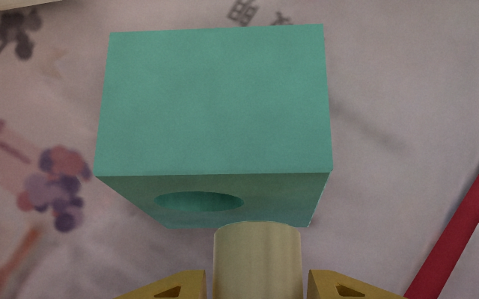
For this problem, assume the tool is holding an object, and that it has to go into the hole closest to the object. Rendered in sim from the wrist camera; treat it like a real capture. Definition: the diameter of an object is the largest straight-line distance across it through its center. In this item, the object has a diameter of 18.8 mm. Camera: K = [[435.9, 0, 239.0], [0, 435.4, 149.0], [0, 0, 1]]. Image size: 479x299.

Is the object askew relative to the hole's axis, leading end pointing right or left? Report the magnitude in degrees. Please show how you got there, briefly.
Leading end at [257, 232]
10 mm back along its center line: [257, 279]
If it were straight, that would be at [257, 279]
The difference has a component of 0.3 px left
At about 4.71 px/mm, that's 0.3 / 4.71 = 0.1 mm
Its rear end leans asin(0.1 / 10) = 1° that way, so its leading end points right
Answer: Right, 1 deg
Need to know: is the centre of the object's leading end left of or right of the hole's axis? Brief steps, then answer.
Leading end at [257, 232], hole at [199, 202]
Gap along the axis ≈ 6.3 mm
Pushed straight in, it lands at [256, 204]
Its miss has a component of 57.6 px right
Scale that way ≈ 4.47 px/mm
Offset = 57.6 / 4.47 = 12.9 mm
Answer: Right
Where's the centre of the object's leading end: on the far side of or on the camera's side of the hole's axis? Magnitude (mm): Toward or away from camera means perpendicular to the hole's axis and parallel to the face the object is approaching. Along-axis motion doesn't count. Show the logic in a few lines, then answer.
Leading end at [257, 232], hole at [199, 202]
Gap along the axis ≈ 6.3 mm
Pushed straight in, it lands at [256, 204]
Its miss has a component of 1.7 px away from the camera
Scale that way ≈ 0.98 px/mm
Offset = 1.7 / 0.98 = 1.7 mm
Answer: Far side, 1.7 mm
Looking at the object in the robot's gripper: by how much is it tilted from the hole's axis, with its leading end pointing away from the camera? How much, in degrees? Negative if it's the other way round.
7
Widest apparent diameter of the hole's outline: 91 px
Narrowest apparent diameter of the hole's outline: 20 px
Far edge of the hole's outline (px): [201, 211]
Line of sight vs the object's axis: 74 deg
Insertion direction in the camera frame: [0.00, -0.94, 0.34]
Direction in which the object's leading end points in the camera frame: [0.01, -0.89, 0.45]
